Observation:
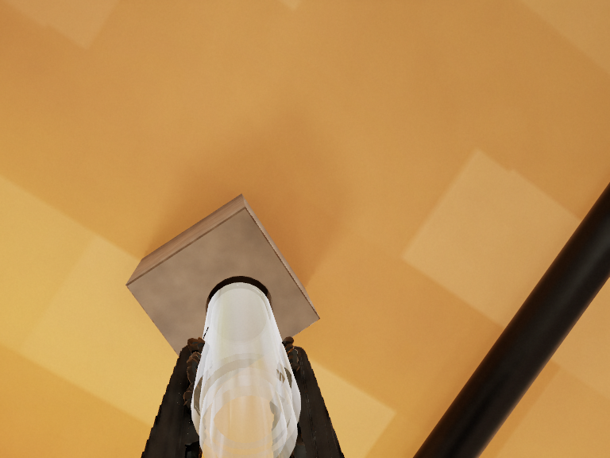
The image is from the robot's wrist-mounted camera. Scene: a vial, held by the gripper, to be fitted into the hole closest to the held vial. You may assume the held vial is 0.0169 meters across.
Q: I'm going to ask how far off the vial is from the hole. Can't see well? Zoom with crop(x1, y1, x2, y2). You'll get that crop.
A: crop(80, 170, 360, 450)
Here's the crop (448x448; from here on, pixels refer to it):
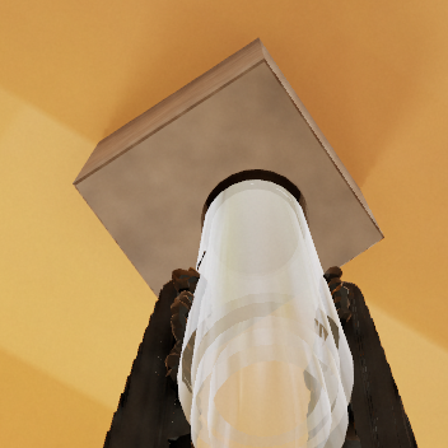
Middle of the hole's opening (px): (255, 221)

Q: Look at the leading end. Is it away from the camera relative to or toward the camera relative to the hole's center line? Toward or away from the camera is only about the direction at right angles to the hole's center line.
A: Toward

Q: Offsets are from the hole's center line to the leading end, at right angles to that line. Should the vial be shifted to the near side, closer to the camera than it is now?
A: No

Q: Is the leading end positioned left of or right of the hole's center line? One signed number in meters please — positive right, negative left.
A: -0.0002

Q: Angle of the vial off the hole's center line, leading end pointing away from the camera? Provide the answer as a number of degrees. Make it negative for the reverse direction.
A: 5

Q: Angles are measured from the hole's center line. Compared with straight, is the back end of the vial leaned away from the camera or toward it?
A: Toward the camera
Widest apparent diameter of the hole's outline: 110 px
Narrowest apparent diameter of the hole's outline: 104 px
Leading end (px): (254, 229)
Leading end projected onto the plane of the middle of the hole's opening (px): (251, 190)
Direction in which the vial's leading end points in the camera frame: [-0.13, -0.07, 0.99]
